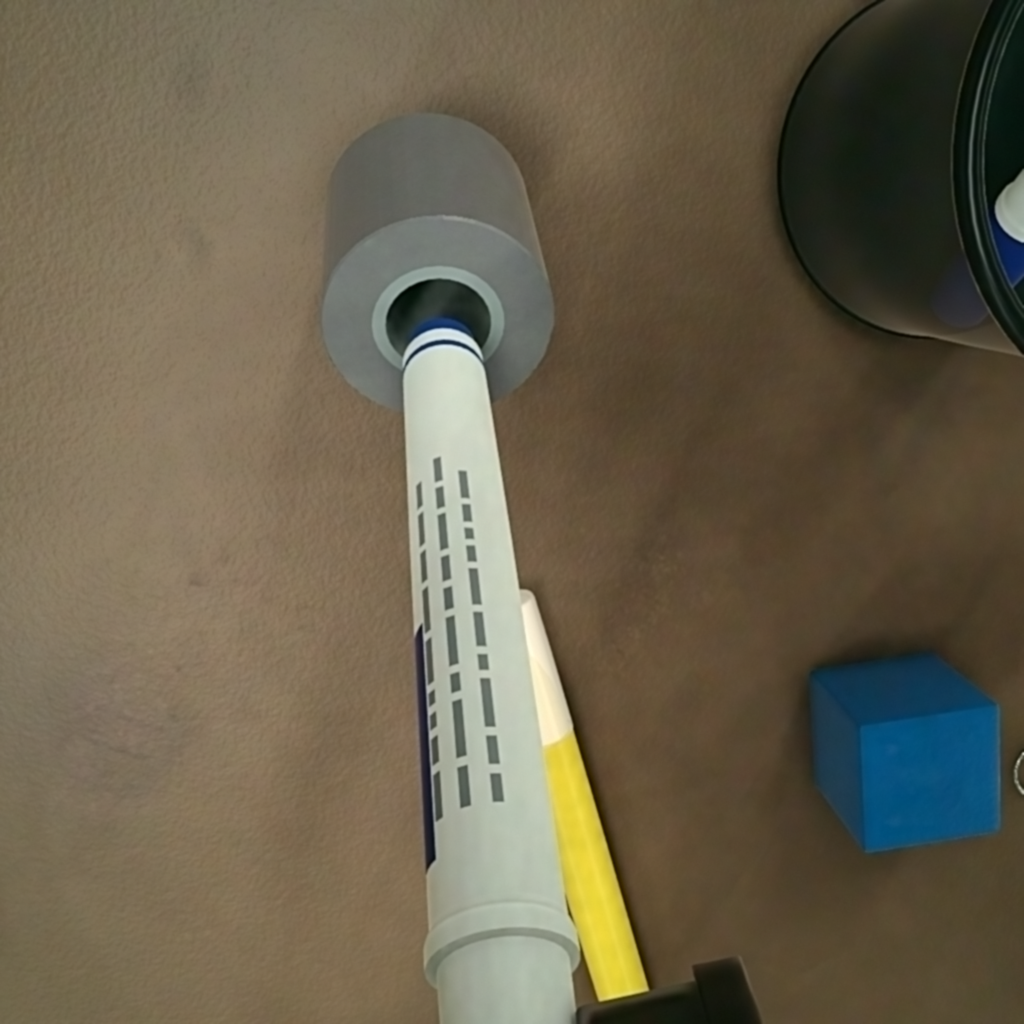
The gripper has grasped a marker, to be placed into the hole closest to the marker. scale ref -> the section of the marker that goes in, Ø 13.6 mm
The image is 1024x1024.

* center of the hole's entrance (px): (438, 325)
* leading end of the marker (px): (441, 345)
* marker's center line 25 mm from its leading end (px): (450, 435)
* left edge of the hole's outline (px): (385, 329)
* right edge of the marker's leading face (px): (474, 342)
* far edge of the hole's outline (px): (443, 368)
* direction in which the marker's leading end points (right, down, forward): [-0.10, -0.67, 0.74]
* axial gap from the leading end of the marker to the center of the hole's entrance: 2.6 mm
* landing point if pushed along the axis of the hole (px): (440, 337)
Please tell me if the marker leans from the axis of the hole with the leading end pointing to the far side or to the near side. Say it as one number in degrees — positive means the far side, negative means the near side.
0.9
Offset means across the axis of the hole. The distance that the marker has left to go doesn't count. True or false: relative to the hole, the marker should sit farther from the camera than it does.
False
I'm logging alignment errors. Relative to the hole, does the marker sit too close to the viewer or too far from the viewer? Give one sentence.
It sits too far from the viewer.
